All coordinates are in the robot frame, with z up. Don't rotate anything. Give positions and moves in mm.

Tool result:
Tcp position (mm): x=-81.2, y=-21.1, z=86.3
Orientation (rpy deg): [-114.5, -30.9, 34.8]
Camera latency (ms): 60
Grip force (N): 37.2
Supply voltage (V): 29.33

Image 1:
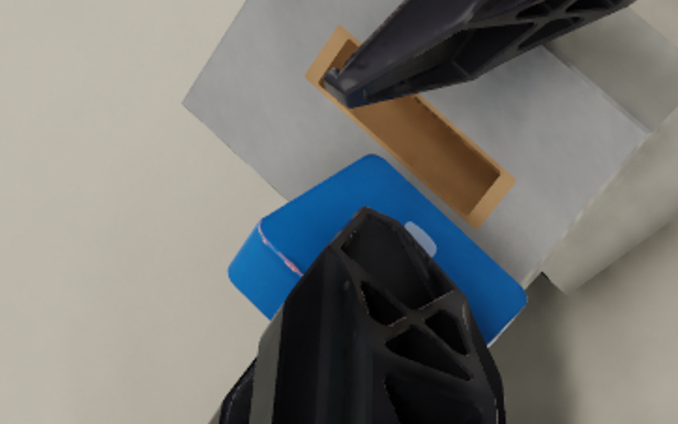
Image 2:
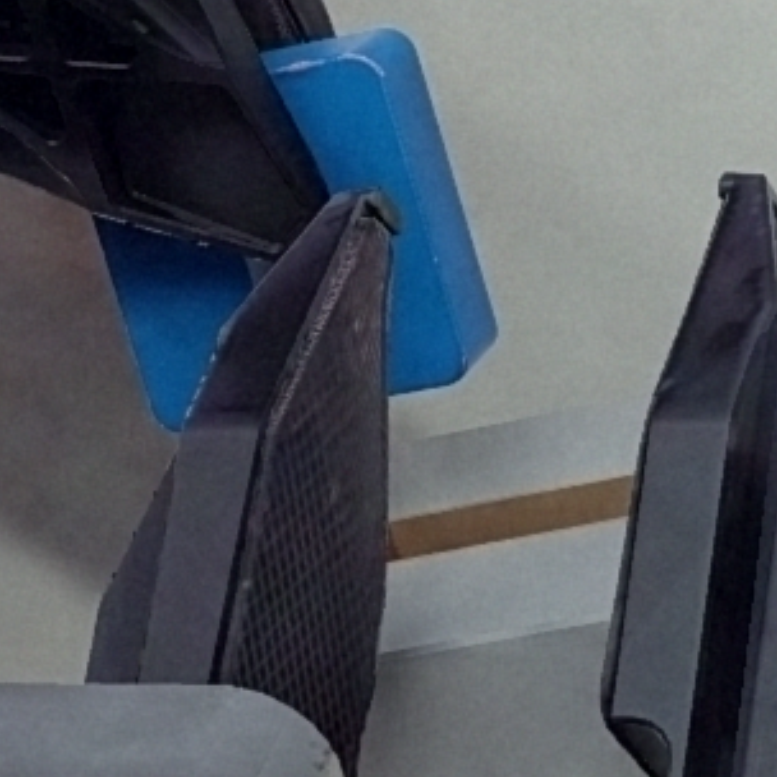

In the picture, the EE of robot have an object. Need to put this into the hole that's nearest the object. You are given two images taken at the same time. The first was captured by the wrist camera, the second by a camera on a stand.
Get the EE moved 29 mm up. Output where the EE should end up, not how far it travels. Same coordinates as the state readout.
x=-81.2, y=-21.1, z=115.3
